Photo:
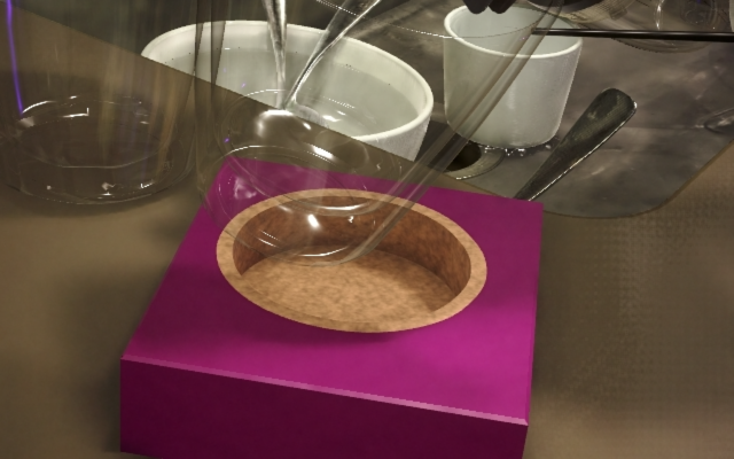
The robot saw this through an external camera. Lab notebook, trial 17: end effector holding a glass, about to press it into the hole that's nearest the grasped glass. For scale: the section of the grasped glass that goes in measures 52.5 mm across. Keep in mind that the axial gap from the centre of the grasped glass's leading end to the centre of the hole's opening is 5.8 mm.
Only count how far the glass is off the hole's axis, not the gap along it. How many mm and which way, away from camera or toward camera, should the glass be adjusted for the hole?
11.9 mm toward the camera.

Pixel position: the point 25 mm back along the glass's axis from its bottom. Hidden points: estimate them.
[320, 122]

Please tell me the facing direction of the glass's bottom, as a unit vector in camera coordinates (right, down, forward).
[-0.32, 0.71, 0.63]

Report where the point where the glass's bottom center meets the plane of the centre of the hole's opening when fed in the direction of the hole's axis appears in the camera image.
[287, 223]

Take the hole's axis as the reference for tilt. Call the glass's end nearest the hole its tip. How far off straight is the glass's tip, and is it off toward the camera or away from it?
11°, away from the camera

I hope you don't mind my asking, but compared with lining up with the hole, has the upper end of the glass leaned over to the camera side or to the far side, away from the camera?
Camera side

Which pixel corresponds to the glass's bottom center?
[288, 202]

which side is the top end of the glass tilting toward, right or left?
right

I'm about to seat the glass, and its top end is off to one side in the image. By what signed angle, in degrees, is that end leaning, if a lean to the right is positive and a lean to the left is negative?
14°

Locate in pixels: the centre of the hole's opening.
[352, 254]

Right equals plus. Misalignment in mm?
-15.9 mm

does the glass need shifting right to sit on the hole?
yes
